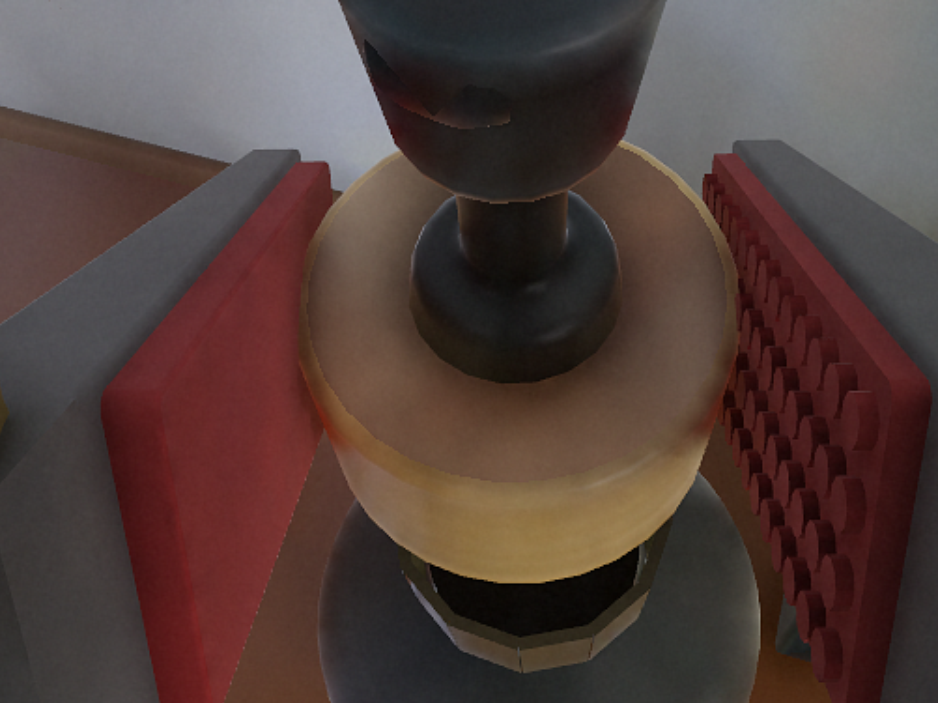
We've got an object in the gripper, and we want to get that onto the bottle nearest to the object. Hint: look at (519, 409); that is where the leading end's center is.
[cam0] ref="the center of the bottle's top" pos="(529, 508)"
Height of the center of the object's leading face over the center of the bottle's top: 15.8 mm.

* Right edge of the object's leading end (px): (706, 398)
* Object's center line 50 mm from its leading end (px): (505, 28)
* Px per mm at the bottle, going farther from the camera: 8.6
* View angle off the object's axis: 27°
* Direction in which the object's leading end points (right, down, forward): [0.04, 0.41, 0.91]
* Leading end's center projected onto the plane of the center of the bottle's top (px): (523, 459)
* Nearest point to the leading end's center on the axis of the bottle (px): (526, 464)
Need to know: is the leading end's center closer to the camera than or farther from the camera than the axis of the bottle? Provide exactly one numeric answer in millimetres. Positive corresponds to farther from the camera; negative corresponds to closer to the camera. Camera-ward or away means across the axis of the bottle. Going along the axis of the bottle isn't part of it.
5.9
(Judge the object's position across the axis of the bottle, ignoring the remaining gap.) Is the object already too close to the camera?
No
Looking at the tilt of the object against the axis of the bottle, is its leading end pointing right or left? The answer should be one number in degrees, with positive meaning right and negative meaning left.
-1
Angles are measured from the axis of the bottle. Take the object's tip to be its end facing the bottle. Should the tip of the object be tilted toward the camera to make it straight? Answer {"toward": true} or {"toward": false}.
{"toward": false}
